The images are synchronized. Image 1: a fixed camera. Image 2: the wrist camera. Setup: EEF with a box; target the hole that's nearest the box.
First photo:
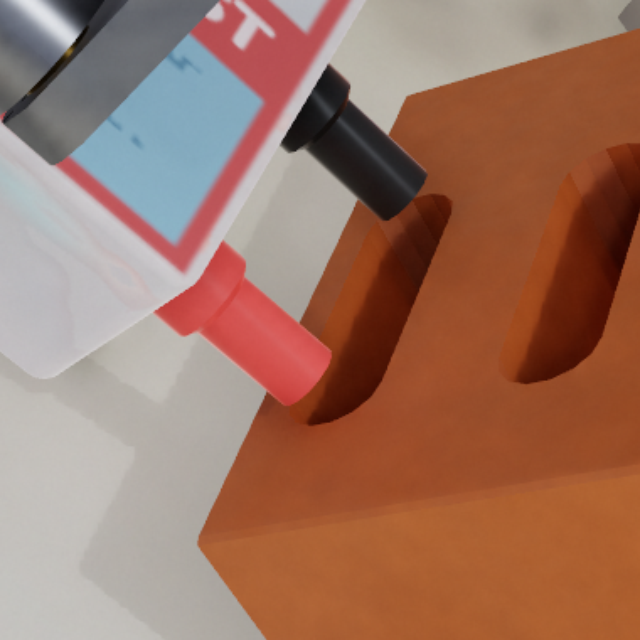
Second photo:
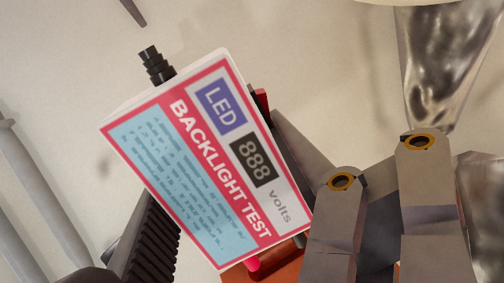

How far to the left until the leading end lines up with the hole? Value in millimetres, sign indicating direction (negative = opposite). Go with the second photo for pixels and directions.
0

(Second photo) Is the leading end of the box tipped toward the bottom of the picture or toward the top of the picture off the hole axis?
down

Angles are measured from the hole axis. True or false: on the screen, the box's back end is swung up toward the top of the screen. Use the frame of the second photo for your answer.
True

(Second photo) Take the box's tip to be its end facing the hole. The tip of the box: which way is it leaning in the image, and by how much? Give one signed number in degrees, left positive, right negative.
-9°

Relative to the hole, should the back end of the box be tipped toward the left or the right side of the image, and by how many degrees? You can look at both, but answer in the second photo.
Toward the right side, 9 degrees

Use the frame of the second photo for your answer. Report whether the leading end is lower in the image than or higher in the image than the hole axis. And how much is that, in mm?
0 mm

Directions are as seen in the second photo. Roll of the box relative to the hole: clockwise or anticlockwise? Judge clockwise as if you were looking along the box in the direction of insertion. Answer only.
clockwise
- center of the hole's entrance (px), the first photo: [374, 302]
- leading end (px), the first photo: [357, 283]
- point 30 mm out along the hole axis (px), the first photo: [248, 91]
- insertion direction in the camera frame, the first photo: [0.44, 0.70, 0.56]
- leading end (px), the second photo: [277, 253]
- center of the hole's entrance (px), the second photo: [280, 256]
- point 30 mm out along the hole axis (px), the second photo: [264, 234]
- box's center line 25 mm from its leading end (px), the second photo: [257, 223]
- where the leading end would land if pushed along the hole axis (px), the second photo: [279, 256]
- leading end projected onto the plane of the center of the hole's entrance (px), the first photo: [370, 305]
